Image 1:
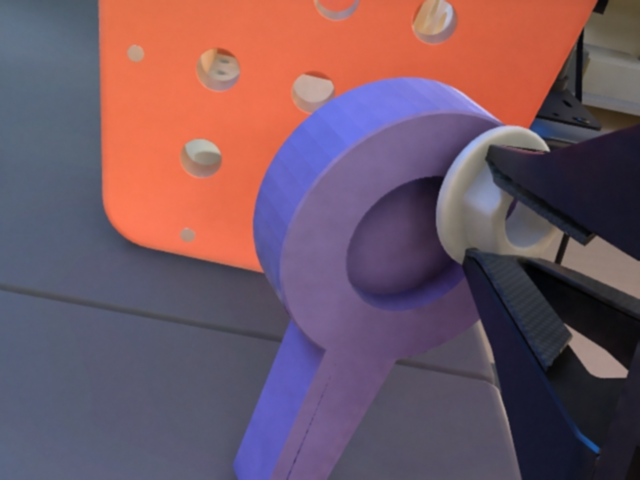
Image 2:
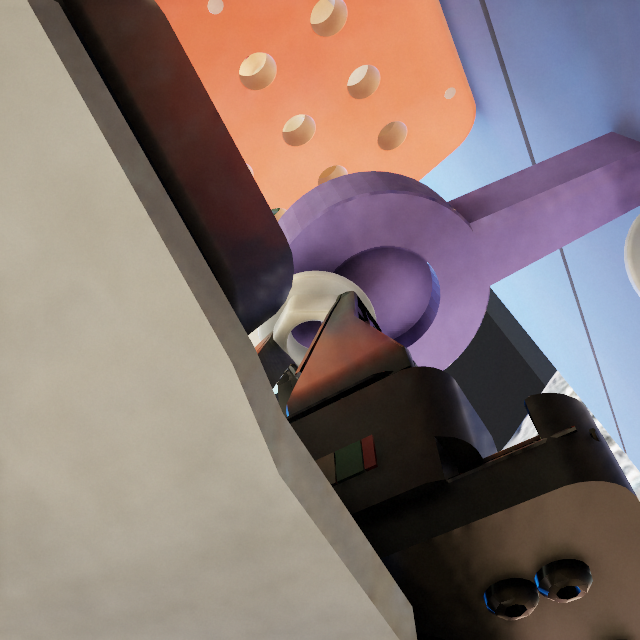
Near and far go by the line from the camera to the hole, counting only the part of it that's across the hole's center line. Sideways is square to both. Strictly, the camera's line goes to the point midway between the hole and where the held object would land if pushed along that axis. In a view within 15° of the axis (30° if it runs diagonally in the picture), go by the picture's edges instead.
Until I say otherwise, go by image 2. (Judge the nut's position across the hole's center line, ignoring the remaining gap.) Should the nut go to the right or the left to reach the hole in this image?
The right
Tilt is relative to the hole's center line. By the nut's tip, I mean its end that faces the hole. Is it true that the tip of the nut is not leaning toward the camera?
Yes
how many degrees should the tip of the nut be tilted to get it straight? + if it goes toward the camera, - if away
+6°
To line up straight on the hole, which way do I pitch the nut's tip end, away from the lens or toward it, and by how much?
Toward the lens, 6°
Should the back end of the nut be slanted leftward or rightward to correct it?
It should be slanted rightward.
